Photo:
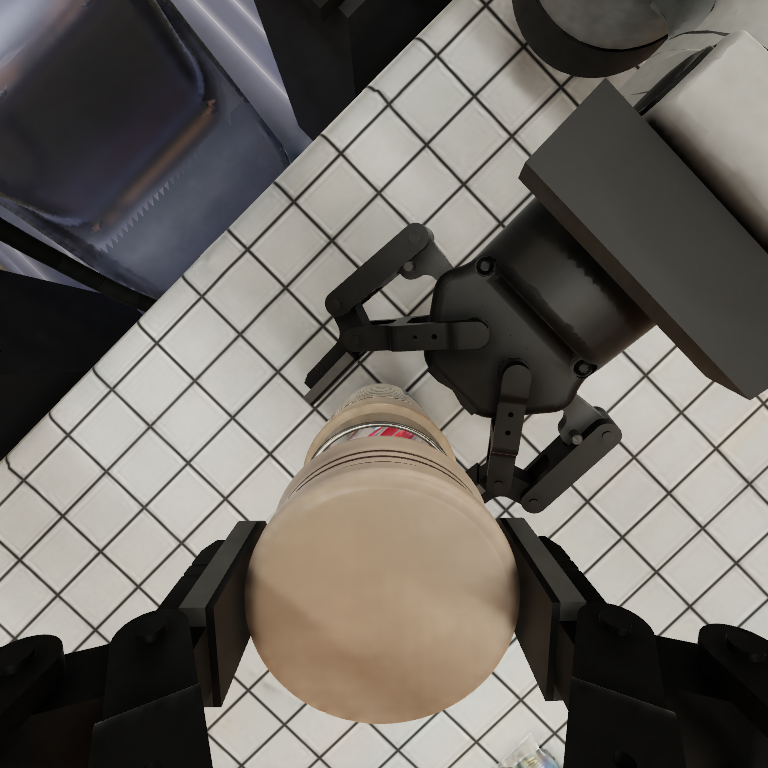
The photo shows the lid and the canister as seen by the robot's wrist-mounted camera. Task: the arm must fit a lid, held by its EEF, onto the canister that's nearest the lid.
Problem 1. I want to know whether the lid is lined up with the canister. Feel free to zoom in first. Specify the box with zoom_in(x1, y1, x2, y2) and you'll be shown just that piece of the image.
zoom_in(170, 380, 550, 760)
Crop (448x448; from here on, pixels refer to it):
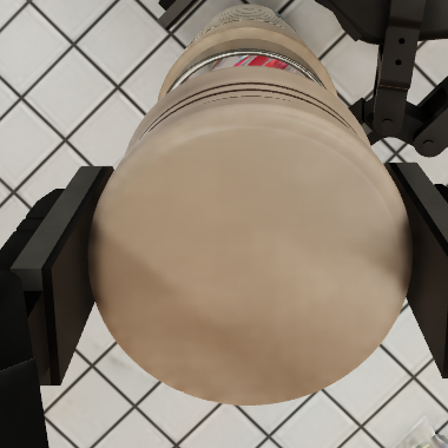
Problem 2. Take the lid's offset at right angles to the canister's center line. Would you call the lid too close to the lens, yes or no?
No
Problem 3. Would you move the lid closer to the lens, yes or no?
Yes
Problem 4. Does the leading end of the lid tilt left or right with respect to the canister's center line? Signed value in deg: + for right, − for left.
-1
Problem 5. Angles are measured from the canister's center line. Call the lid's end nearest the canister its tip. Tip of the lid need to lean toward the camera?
No
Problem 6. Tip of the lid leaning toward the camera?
Yes
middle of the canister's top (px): (247, 144)
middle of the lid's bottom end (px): (249, 188)
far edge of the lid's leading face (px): (248, 303)
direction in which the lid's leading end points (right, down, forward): [-0.02, -0.15, 0.99]
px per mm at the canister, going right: 3.4
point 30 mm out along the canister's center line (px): (247, 187)
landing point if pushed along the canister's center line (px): (249, 158)
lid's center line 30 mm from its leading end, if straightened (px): (249, 253)
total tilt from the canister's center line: 5°
